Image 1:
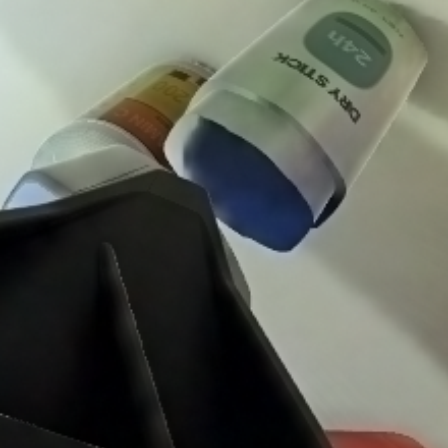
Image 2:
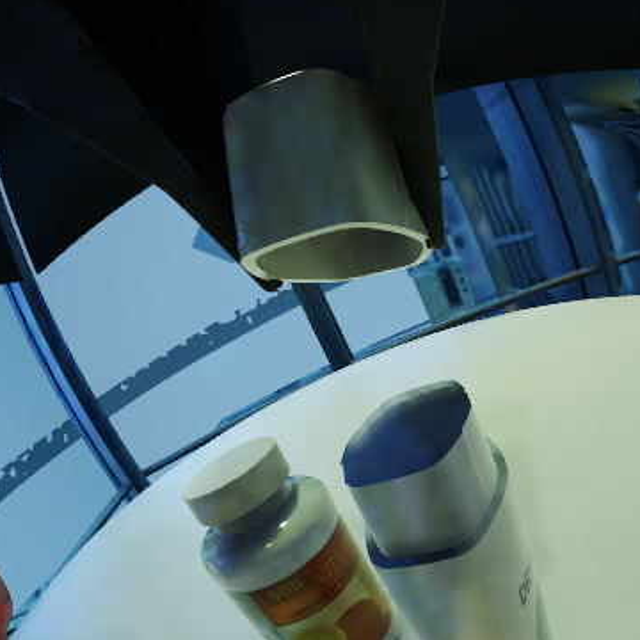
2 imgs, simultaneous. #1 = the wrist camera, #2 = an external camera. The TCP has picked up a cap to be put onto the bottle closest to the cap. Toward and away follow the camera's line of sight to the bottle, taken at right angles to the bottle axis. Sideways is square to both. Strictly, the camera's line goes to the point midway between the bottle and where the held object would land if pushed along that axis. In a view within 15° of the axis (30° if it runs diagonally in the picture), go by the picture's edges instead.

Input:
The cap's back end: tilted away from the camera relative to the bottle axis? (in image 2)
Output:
Yes
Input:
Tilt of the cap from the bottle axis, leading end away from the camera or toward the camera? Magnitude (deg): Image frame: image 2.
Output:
10° toward
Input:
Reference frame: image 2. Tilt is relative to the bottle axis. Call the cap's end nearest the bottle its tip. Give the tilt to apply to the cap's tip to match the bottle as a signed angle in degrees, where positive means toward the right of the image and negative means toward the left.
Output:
+12°
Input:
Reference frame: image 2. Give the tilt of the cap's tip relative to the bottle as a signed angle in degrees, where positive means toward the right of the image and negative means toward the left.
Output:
-12°
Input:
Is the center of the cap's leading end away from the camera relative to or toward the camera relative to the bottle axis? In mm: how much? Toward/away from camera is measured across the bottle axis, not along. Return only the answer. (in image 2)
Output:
2.7 mm away
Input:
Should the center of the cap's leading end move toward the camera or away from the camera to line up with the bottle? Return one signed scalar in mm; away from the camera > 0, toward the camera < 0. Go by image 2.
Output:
-2.7
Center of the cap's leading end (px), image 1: (159, 244)
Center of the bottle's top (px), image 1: (234, 182)
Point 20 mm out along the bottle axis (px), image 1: (196, 226)
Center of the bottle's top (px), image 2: (407, 423)
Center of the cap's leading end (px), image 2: (348, 260)
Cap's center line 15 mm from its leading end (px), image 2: (334, 185)
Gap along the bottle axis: 32.0 mm
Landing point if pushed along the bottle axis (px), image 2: (414, 415)
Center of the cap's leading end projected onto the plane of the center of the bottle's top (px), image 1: (226, 171)
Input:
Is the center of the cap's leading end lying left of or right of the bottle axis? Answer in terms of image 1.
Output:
Left
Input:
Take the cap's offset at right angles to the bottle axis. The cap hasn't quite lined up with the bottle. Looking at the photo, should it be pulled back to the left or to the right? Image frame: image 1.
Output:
It should be pulled back to the right.
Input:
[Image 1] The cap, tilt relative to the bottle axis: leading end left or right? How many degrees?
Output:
13° right
